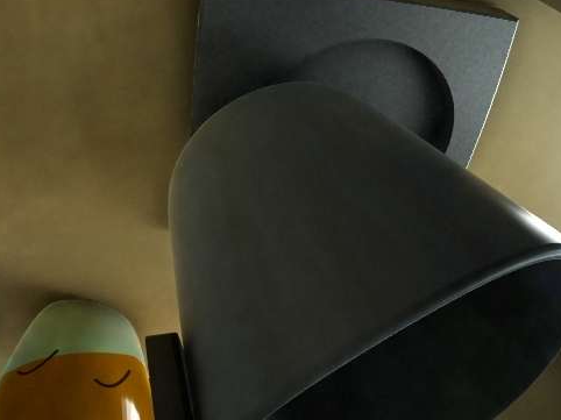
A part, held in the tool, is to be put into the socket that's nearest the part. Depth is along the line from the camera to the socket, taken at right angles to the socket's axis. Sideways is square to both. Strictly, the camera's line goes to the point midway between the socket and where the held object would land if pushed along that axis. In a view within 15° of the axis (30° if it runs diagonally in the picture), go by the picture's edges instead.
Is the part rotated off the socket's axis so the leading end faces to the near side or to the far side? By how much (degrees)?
Far side, 1°
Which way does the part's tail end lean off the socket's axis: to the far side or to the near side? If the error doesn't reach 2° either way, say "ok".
ok
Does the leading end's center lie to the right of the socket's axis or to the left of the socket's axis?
Left
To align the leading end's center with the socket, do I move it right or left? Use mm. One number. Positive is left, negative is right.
-29.0
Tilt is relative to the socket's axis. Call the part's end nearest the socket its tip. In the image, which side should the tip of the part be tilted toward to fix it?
Right
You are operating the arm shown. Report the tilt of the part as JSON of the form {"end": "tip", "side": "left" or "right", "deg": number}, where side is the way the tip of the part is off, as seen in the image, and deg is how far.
{"end": "tip", "side": "left", "deg": 10}
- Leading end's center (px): x=285, y=190
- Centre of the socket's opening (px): x=355, y=144
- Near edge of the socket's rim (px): x=321, y=48
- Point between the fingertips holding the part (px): x=197, y=353
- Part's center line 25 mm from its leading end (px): x=313, y=236
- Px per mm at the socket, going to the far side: 2.1
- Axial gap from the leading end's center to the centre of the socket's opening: 20.5 mm
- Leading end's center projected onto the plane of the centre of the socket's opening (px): x=276, y=155
